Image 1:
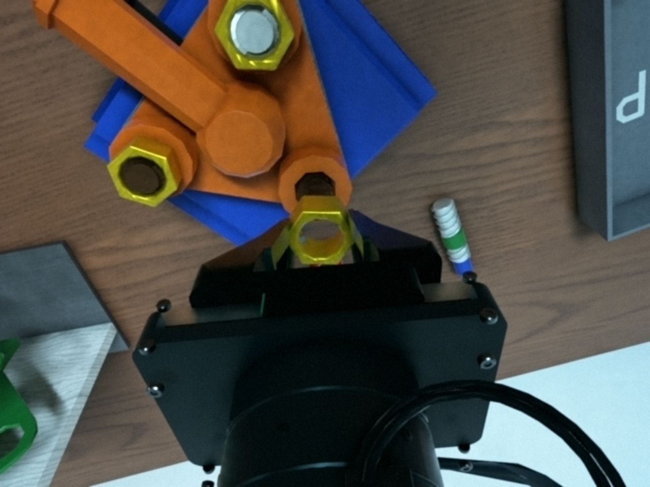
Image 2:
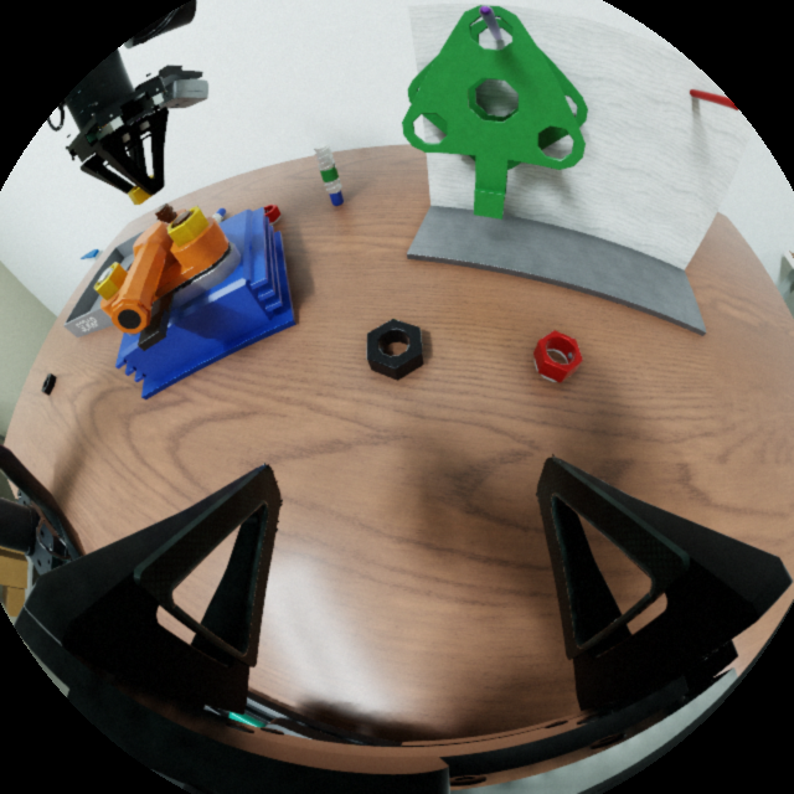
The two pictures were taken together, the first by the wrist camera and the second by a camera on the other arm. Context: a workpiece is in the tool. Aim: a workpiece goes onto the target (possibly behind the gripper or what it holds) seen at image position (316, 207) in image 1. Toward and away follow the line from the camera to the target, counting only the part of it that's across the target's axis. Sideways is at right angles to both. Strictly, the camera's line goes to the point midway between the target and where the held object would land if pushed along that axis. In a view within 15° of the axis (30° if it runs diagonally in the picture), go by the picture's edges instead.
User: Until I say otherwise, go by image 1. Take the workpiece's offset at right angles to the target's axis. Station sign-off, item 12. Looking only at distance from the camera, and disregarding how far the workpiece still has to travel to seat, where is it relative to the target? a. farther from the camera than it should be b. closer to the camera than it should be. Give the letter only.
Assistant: b
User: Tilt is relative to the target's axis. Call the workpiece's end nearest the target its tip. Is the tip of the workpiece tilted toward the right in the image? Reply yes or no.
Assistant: yes
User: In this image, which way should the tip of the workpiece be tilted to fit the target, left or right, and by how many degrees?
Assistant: Left, 4 degrees
